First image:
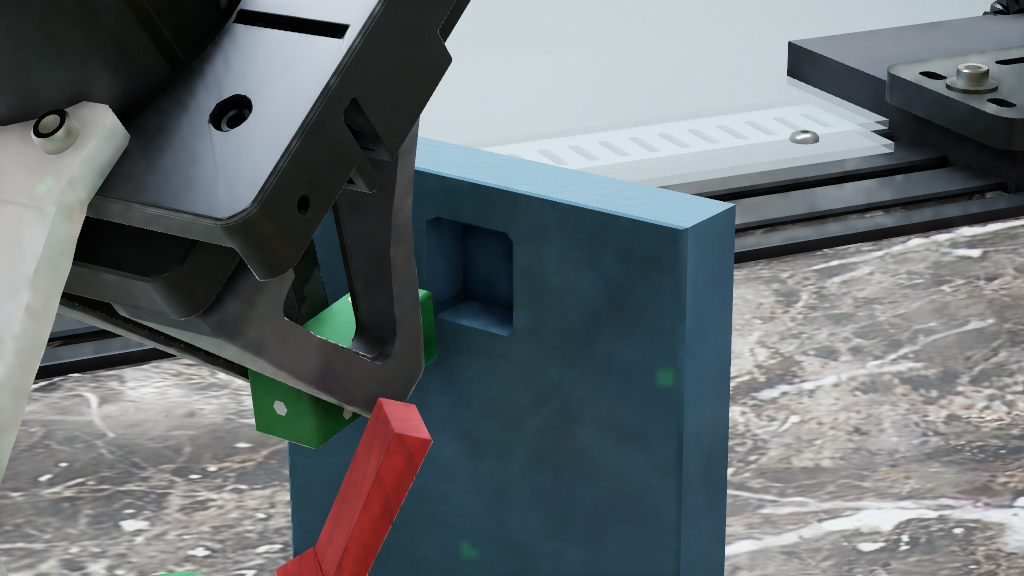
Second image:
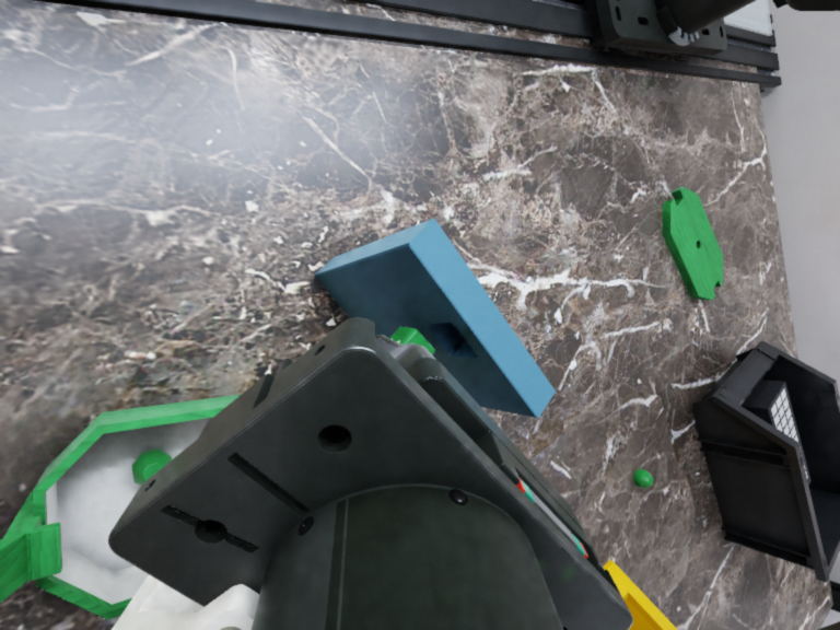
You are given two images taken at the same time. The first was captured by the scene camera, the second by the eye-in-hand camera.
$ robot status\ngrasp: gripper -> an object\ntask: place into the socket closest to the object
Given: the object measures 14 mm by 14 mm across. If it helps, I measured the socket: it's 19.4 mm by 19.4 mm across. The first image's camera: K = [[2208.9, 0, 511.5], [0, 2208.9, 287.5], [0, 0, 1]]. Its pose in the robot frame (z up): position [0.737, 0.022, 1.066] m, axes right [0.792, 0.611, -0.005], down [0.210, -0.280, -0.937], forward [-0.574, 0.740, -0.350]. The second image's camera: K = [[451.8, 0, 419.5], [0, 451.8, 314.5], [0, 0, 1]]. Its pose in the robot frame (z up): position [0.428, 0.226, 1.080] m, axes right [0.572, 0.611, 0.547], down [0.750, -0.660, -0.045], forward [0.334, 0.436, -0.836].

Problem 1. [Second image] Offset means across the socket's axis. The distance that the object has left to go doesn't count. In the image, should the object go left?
No
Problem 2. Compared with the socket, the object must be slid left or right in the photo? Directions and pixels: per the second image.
Right
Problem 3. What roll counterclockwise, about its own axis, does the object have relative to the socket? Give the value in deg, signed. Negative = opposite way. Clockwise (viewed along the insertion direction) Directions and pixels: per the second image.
-1
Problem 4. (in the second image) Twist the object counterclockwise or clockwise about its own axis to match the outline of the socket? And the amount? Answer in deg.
1 degree counterclockwise
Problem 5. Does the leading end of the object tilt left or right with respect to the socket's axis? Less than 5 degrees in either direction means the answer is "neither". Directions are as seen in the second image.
neither
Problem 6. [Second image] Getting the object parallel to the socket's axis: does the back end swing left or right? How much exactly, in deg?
0 degrees
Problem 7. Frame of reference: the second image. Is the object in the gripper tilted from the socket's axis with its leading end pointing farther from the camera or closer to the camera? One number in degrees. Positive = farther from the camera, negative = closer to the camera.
-8
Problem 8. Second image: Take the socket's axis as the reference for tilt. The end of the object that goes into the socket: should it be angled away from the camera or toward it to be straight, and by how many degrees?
Away from the camera, 8°
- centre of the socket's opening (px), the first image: [469, 275]
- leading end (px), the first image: [405, 316]
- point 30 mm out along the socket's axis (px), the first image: [359, 325]
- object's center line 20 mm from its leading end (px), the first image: [338, 365]
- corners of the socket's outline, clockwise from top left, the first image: [425, 213], [512, 234], [513, 338], [427, 314]
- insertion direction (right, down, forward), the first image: [0.60, -0.28, 0.75]
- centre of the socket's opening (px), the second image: [451, 340]
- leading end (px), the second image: [418, 337]
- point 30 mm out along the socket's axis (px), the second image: [406, 394]
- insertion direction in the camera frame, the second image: [0.60, -0.67, 0.43]
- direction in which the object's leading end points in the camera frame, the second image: [0.63, -0.71, 0.30]
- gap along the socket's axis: 7.3 mm
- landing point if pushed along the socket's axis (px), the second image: [429, 325]
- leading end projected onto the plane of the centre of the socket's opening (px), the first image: [431, 304]
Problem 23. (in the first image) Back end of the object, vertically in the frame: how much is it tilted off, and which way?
8°, down
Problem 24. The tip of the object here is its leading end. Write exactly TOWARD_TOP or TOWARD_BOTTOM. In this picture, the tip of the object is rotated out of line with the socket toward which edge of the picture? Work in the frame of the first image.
TOWARD_TOP
